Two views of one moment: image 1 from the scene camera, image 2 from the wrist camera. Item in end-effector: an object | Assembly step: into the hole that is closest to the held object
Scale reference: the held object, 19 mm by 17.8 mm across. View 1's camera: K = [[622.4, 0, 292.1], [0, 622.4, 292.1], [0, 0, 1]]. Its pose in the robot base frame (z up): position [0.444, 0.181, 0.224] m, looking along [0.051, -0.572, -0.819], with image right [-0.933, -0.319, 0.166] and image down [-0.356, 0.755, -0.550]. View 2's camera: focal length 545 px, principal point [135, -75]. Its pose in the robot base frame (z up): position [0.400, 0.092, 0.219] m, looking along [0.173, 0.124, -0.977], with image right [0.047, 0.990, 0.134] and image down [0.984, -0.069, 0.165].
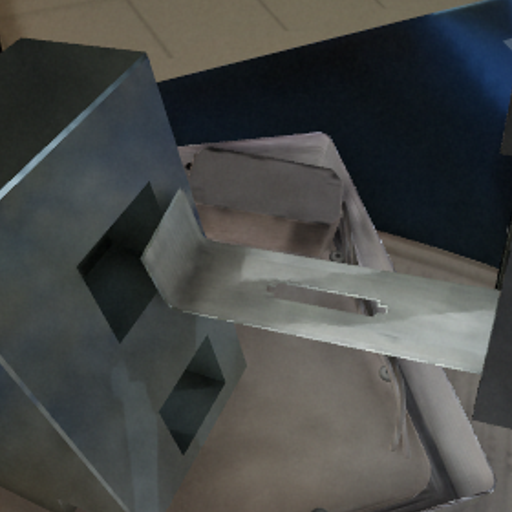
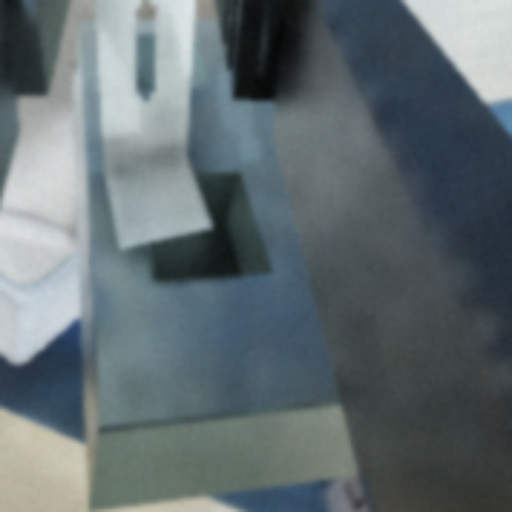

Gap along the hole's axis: 2.6 mm
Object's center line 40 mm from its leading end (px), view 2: [158, 50]
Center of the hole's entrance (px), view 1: [134, 263]
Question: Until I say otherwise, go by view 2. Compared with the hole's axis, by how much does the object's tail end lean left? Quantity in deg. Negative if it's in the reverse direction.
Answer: 5
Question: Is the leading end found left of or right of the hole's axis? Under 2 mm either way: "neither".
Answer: Left
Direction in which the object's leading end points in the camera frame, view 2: [0.01, 0.89, 0.45]
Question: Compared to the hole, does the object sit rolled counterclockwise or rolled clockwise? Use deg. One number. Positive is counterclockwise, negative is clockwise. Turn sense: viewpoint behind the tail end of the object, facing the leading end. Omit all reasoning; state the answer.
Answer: 6
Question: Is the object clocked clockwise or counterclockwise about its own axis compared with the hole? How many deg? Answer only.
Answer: Counterclockwise, 6°
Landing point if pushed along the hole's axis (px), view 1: [163, 246]
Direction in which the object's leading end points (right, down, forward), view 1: [-0.94, -0.18, 0.29]
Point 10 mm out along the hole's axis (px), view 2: [206, 190]
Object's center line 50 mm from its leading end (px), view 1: [408, 291]
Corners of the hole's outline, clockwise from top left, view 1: [149, 180], [179, 261], [119, 344], [76, 267]
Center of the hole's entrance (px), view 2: [200, 221]
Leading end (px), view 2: [155, 198]
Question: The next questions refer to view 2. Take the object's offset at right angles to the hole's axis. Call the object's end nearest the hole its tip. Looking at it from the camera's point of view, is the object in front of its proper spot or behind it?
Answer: behind
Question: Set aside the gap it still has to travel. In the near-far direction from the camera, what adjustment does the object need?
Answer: Move it nearer the camera.
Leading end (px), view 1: [173, 249]
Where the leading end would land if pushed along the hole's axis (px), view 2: [154, 206]
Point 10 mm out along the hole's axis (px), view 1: [176, 274]
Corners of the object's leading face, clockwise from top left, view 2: [103, 172], [185, 156], [212, 227], [119, 249]
